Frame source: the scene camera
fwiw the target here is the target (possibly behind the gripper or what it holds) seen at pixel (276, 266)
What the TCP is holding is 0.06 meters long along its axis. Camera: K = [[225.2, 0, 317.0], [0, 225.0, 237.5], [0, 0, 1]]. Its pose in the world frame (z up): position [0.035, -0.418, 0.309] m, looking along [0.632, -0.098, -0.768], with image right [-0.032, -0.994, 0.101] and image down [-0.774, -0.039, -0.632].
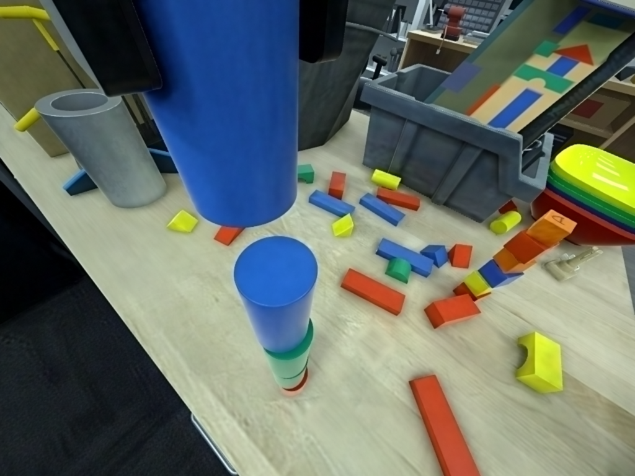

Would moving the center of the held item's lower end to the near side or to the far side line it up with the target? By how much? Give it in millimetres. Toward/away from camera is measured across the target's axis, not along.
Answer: 12 mm to the near side

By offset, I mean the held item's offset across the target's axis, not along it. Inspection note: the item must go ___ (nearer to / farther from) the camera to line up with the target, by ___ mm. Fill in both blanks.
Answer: Nearer to, 12 mm

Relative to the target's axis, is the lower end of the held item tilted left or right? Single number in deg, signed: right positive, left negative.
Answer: 1

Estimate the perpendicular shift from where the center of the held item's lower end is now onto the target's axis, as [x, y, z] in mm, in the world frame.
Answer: [-10.1, -8.5, 0.0]

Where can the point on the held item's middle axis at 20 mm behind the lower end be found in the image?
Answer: [232, 122]

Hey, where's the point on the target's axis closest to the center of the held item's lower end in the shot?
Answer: [273, 217]

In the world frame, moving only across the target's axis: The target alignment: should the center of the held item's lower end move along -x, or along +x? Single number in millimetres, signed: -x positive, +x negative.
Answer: 10

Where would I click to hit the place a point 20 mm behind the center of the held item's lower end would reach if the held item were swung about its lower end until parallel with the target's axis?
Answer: [235, 122]

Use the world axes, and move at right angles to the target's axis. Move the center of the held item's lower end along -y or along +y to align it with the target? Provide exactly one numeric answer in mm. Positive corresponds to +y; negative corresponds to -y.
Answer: -8

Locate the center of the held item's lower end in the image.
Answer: [247, 191]

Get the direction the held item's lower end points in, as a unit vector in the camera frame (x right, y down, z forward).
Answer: [-0.08, 0.64, 0.77]

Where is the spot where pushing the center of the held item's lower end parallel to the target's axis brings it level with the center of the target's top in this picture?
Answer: [256, 243]

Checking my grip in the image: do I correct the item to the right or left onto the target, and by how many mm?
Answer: Right, 6 mm

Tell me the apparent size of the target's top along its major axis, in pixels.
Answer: 85

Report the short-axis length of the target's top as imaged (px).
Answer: 71
